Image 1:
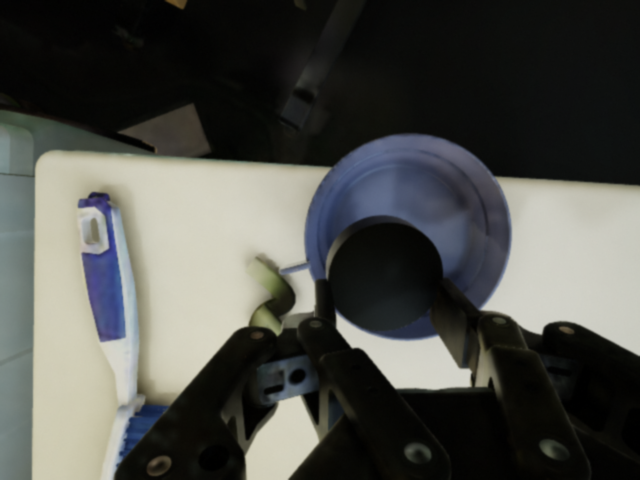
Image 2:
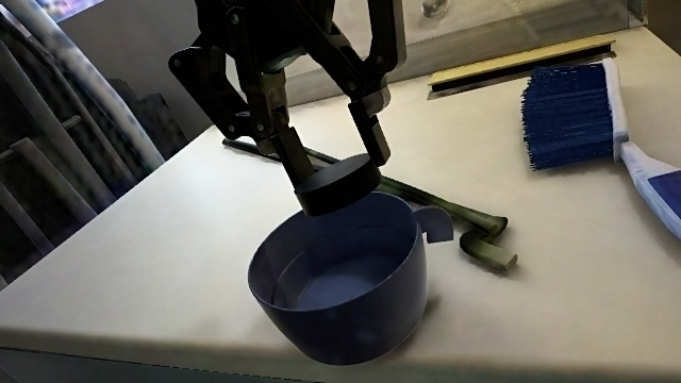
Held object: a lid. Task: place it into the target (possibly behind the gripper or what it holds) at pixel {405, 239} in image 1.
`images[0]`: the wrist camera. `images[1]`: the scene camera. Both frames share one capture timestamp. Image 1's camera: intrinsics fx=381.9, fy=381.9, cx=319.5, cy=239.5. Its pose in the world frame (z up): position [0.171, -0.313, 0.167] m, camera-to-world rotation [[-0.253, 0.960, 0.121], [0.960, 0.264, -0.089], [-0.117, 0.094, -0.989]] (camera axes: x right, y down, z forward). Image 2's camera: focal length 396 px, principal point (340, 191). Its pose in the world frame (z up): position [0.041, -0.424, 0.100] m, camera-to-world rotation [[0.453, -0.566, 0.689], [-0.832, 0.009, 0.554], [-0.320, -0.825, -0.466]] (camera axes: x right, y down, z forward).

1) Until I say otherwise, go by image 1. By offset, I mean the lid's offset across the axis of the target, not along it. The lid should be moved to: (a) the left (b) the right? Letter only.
b
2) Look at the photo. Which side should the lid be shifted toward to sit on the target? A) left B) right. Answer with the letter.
B
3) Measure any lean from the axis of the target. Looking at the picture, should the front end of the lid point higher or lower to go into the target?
lower
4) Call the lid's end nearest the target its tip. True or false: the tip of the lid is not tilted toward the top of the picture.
False
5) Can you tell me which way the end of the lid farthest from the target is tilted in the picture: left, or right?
Right
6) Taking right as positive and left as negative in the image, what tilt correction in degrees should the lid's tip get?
10°
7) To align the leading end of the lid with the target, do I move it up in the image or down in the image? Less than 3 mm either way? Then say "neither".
Up
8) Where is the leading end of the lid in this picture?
(379, 267)
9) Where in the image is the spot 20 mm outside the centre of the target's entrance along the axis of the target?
(409, 243)
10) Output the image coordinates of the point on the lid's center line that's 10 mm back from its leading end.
(383, 275)
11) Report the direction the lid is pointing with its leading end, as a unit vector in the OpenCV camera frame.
[-0.05, -0.28, 0.96]
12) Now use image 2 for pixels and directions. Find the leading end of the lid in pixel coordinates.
(343, 194)
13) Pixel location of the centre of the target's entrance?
(331, 242)
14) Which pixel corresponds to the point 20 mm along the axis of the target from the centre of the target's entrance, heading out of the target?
(319, 215)
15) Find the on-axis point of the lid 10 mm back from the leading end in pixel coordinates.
(336, 179)
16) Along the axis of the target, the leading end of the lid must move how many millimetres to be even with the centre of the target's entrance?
25 mm
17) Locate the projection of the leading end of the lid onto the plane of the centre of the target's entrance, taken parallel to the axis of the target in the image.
(356, 228)
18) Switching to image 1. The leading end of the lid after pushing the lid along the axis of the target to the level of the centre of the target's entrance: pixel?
(377, 259)
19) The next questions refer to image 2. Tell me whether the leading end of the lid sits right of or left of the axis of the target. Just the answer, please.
Right
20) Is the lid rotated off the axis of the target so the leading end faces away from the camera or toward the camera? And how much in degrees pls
Toward, 14 degrees
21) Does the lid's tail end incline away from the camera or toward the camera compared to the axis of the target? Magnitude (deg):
Away, 14 degrees
